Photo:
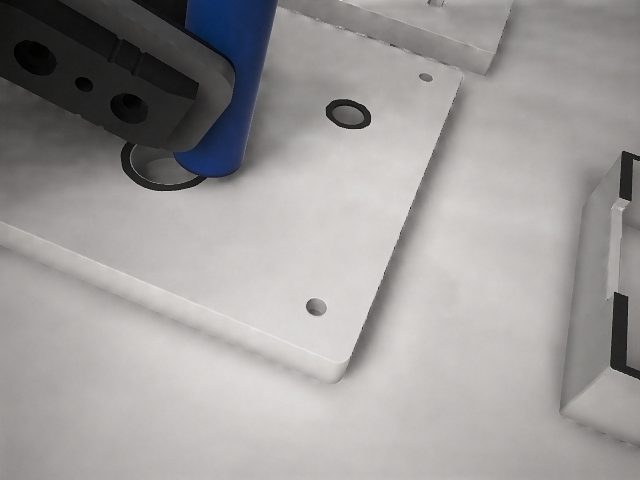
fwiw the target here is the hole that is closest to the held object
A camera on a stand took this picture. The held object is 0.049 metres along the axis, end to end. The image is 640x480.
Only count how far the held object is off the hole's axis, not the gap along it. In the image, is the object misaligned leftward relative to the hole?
No
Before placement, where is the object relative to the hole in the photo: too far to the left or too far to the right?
It's too far to the right.
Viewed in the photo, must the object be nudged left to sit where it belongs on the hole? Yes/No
Yes
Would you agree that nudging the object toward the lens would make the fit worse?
Yes
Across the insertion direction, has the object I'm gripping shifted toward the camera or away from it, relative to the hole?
It has shifted toward the camera.
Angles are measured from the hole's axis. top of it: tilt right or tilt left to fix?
left
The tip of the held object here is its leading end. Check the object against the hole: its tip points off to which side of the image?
Left
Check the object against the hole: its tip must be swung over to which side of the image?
Right
